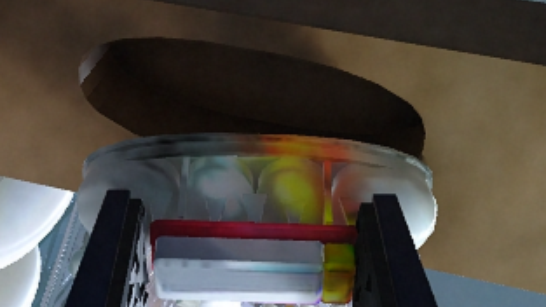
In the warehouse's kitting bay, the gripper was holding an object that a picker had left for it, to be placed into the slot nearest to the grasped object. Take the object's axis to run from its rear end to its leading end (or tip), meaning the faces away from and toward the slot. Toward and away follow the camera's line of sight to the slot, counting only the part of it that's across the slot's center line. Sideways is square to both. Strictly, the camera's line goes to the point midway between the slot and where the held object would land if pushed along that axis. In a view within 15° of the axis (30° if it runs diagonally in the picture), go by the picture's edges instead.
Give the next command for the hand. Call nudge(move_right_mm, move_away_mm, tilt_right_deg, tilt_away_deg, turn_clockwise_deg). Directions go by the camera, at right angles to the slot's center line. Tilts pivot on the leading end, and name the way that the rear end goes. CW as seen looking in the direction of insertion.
nudge(-7.2, -5.9, -17, -4, 0)
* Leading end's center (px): [256, 177]
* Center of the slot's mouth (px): [244, 107]
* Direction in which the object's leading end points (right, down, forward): [0.06, -0.72, 0.69]
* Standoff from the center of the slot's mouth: 8.3 mm
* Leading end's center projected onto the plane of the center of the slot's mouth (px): [269, 150]
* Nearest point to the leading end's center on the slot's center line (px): [230, 134]
